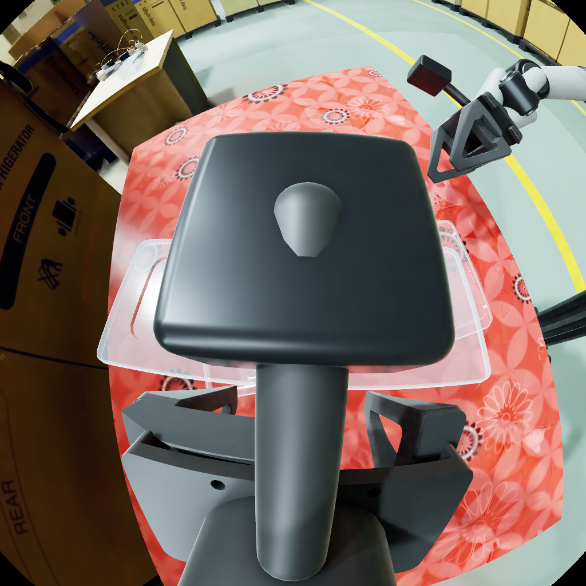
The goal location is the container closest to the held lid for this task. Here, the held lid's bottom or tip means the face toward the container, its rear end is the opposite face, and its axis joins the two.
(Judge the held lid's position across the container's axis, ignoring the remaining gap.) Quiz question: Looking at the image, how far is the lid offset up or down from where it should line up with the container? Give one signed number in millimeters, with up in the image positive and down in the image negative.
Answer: -10.8 mm

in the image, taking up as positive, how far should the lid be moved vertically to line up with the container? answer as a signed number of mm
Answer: +10.8 mm

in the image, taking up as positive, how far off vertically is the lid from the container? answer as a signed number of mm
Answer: -10.8 mm

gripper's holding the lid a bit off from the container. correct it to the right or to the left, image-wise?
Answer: to the right

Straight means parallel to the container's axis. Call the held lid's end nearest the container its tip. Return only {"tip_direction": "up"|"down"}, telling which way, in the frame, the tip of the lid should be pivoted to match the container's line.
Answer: {"tip_direction": "up"}

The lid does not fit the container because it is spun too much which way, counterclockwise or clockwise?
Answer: clockwise

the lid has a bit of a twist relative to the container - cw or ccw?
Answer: cw

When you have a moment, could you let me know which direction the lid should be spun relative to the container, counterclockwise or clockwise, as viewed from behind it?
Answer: Counterclockwise

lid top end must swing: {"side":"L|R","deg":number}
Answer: {"side":"L","deg":10.3}

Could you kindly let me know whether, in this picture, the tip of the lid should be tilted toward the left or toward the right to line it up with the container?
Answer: The tip should be tilted toward the right.

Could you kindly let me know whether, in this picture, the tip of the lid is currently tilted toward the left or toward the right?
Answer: The tip is tilted toward the left.
